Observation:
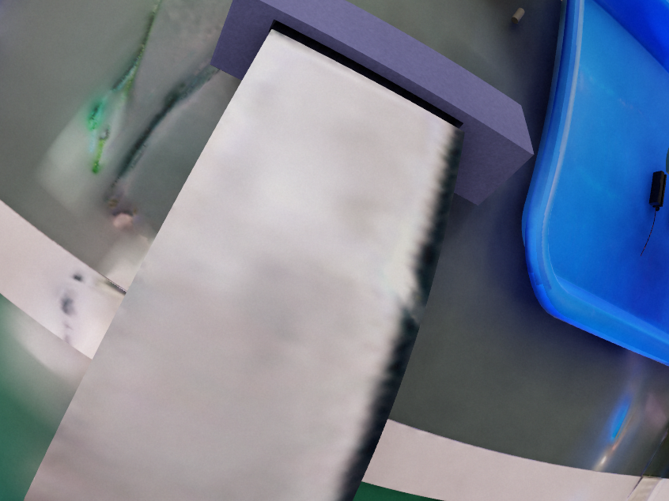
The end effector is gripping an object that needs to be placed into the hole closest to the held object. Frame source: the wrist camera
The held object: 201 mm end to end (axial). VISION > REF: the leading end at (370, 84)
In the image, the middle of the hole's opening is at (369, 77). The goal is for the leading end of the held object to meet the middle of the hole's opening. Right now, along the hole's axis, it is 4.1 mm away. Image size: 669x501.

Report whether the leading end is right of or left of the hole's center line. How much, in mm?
Right, 1 mm
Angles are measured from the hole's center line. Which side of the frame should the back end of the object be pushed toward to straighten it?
Right
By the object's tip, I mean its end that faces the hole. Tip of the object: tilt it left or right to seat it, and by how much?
Left by 5°
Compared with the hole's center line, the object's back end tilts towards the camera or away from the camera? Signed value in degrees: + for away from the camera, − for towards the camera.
18
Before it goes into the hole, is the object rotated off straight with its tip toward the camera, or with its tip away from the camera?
It's rotated with its tip toward the camera.
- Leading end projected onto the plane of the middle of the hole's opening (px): (372, 78)
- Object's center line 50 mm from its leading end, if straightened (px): (348, 187)
